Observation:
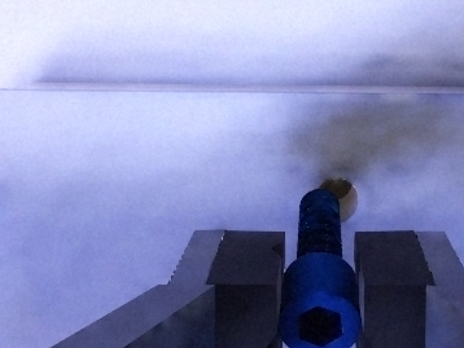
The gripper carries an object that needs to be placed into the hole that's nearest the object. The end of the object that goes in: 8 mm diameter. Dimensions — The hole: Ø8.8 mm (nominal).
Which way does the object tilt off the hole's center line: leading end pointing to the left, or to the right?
Right
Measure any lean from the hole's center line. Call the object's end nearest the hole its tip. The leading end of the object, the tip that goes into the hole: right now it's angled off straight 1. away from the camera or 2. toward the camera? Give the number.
2
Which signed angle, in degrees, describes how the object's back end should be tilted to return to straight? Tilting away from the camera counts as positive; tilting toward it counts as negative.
-18°
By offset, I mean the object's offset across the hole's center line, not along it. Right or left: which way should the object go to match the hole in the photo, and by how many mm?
Right, 4 mm
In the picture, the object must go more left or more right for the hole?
More right
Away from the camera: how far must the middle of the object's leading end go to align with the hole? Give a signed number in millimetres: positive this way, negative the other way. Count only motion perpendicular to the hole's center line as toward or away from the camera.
1
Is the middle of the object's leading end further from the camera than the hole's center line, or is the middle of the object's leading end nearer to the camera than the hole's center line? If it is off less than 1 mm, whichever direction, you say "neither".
neither
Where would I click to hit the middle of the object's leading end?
(319, 204)
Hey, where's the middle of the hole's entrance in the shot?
(336, 199)
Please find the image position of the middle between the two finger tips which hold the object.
(319, 267)
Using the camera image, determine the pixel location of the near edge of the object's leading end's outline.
(317, 186)
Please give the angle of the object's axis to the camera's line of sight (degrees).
36
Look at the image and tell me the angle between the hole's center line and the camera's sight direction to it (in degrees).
18
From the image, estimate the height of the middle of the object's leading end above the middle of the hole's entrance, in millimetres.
4
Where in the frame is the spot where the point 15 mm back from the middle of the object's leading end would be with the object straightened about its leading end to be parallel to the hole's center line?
(320, 234)
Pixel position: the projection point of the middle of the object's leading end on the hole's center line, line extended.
(337, 205)
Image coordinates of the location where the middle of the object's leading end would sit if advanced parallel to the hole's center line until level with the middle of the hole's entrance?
(319, 198)
